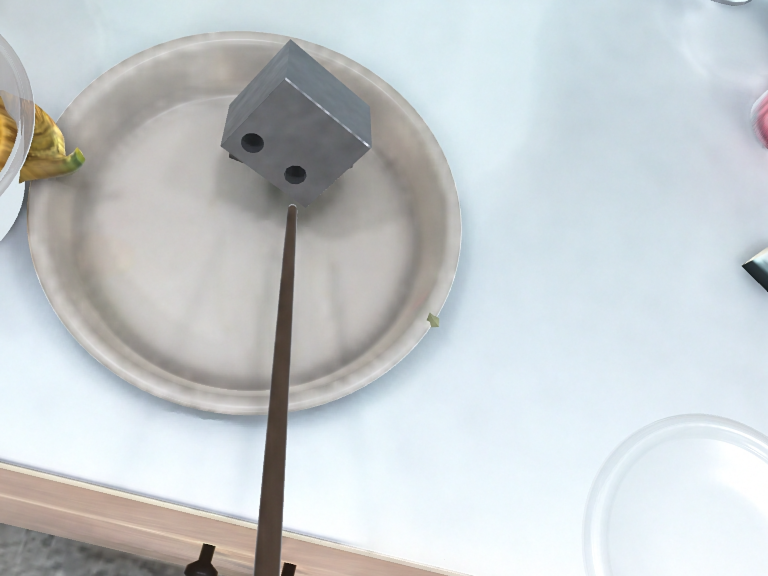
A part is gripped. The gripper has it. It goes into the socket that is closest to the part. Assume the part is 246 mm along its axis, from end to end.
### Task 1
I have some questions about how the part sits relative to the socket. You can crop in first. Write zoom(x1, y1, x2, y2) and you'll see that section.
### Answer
zoom(220, 130, 340, 250)
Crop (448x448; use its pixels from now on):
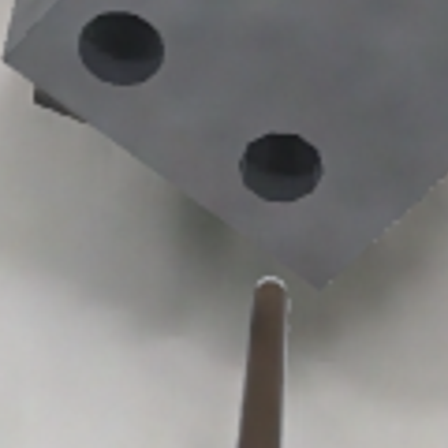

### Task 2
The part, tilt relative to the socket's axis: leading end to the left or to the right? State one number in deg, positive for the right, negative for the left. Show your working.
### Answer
Leading end at (270, 287)
20 mm back along its center line: (262, 408)
If it were straight, that would be at (261, 400)
The difference has a component of 1.8 px to the right
At about 9.59 px/mm, that's 1.8 / 9.59 = 0.2 mm
Its back end leans asin(0.2 / 20) = 1° that way, so its leading end points to the left
Final answer: -1

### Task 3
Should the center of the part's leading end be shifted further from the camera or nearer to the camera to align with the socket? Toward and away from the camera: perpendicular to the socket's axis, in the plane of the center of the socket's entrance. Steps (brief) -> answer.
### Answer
Leading end at (270, 287), socket at (281, 167)
Gap along the axis ≈ 20.7 mm
Pushed straight in, it lands at (279, 181)
Its miss has a component of 13.5 px further from the camera
Scale that way ≈ 7.27 px/mm
Offset = 13.5 / 7.27 = 1.9 mm
Final answer: Nearer

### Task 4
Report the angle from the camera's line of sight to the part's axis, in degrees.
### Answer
39 deg

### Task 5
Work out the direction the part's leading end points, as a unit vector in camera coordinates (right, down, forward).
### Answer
[-0.04, -0.71, 0.71]
